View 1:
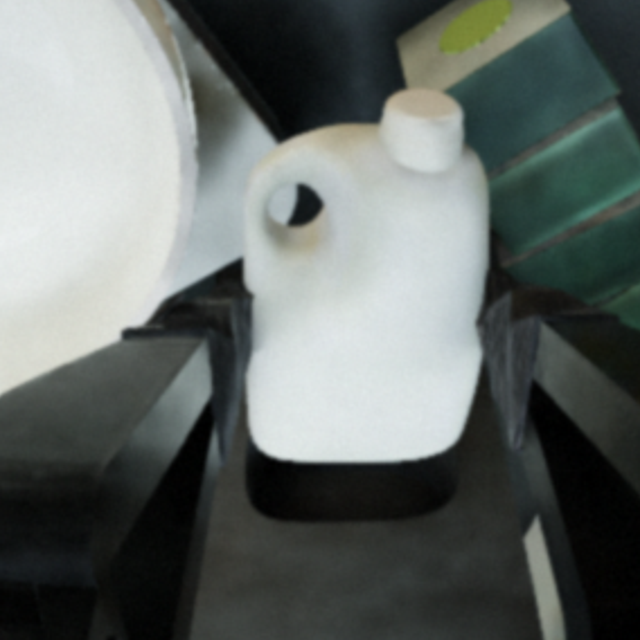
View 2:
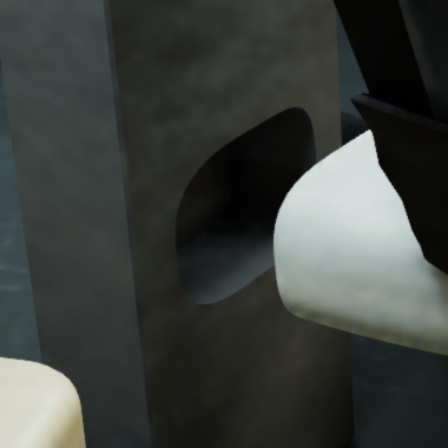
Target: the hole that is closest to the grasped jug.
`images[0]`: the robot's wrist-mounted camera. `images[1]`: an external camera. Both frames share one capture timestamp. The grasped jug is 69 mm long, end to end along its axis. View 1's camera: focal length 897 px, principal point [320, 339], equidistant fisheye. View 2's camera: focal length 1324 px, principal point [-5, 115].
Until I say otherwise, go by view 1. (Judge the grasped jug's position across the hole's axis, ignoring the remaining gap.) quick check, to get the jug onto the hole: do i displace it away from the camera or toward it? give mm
away from the camera, 1.8 mm
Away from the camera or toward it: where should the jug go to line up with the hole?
Away from it
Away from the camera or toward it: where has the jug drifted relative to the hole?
Toward it
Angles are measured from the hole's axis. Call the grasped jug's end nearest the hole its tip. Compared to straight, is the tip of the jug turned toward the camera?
No
